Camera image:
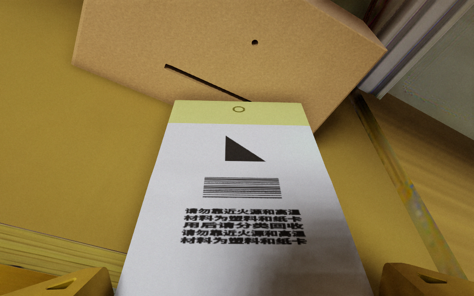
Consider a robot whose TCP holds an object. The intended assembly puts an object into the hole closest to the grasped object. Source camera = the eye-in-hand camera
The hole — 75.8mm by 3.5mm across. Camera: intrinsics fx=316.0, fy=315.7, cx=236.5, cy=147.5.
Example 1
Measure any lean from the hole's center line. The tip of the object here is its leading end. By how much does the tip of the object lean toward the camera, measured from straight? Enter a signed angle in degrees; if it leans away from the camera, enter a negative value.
-5°
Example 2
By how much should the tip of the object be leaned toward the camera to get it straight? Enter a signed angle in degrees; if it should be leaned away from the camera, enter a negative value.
5°
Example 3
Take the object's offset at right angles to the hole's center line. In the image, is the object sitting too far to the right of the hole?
Yes
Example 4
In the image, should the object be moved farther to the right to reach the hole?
No
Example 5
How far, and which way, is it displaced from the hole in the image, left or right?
8 mm right
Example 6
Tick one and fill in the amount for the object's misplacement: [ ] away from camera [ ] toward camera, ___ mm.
Away from camera, 2 mm
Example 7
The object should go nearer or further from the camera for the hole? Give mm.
Nearer, 2 mm.
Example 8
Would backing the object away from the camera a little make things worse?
Yes
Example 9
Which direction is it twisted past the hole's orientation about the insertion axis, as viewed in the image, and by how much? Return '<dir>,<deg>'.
counterclockwise,26
